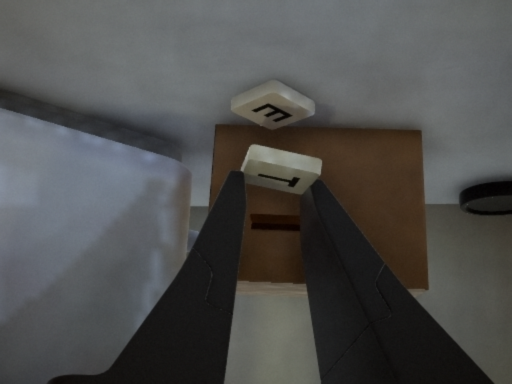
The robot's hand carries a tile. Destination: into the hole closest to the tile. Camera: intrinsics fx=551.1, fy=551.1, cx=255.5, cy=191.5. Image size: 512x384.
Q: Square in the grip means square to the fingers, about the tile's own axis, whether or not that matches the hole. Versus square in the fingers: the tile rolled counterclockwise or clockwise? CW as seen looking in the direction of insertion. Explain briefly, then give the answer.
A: Across its leading end, its midline runs from (239, 174) to (304, 188)
Square in the fingers, that would run from (238, 178) to (304, 185)
So it's rolled about 7° clockwise
Answer: Clockwise
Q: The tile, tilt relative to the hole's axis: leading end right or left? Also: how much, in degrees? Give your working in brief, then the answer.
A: Leading end at (272, 181)
10 mm back along its center line: (279, 170)
If it were straight, that would be at (271, 169)
The difference has a component of 7.5 px right
At about 3.71 px/mm, that's 7.5 / 3.71 = 2.0 mm
Its back end leans asin(2.0 / 10) = 12° that way, so its leading end points left
Answer: Left, 12°
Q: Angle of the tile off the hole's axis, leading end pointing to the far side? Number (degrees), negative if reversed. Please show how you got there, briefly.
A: Leading end at (272, 181)
10 mm back along its center line: (279, 170)
If it were straight, that would be at (271, 169)
The difference has a component of 0.8 px to the near side
At about 3.47 px/mm, that's 0.8 / 3.47 = 0.2 mm
Its back end leans asin(0.2 / 10) = 1° that way, so its leading end points to the far side
Answer: 1
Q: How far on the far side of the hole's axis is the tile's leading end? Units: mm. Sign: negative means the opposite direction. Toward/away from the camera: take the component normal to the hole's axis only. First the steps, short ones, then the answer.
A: Leading end at (272, 181), hole at (279, 222)
Gap along the axis ≈ 24.8 mm
Pushed straight in, it lands at (273, 206)
Its miss has a component of 15.9 px to the far side
Scale that way ≈ 2.93 px/mm
Offset = 15.9 / 2.93 = 5.4 mm
Answer: 5.4
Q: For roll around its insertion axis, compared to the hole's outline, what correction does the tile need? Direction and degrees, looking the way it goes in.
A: Counterclockwise 6°
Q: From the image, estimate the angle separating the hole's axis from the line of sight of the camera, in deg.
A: 15°
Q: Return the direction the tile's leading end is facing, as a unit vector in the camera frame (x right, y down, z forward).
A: [-0.16, 0.29, 0.94]
